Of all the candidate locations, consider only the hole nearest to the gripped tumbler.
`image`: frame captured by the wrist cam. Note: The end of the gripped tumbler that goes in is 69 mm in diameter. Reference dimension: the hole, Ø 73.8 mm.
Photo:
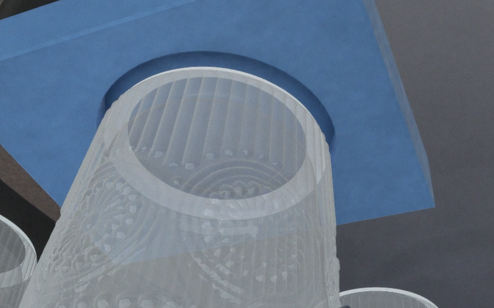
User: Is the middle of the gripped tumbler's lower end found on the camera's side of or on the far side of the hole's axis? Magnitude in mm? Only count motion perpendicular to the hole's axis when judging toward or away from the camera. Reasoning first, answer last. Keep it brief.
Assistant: Leading end at (217, 143), hole at (216, 144)
Gap along the axis ≈ 2.8 mm
Pushed straight in, it lands at (218, 137)
Its miss has a component of 7.7 px towards the camera
Scale that way ≈ 2.22 px/mm
Offset = 7.7 / 2.22 = 3.5 mm
So: camera's side, 3.5 mm
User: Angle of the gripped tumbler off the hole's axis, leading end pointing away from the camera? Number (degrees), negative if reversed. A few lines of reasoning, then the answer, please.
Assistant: Leading end at (217, 143)
50 mm back along its center line: (191, 291)
If it were straight, that would be at (193, 290)
The difference has a component of 1.4 px away from the camera
At about 2.1 px/mm, that's 1.4 / 2.1 = 0.7 mm
Its rear end leans asin(0.7 / 50) = 1° that way, so its leading end points towards the camera
So: -1
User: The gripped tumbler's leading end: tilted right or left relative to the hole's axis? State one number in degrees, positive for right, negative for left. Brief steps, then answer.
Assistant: Leading end at (217, 143)
50 mm back along its center line: (191, 291)
If it were straight, that would be at (193, 290)
The difference has a component of 2.2 px left
At about 4.04 px/mm, that's 2.2 / 4.04 = 0.5 mm
Its rear end leans asin(0.5 / 50) = 1° that way, so its leading end points right
So: 1
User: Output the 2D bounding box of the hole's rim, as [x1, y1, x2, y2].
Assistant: [96, 51, 336, 217]
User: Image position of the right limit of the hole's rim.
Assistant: (333, 162)
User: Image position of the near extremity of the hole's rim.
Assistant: (231, 53)
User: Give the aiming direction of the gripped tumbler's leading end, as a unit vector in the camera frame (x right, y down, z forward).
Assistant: [0.07, -0.70, 0.71]
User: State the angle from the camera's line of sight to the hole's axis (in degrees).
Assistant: 47°
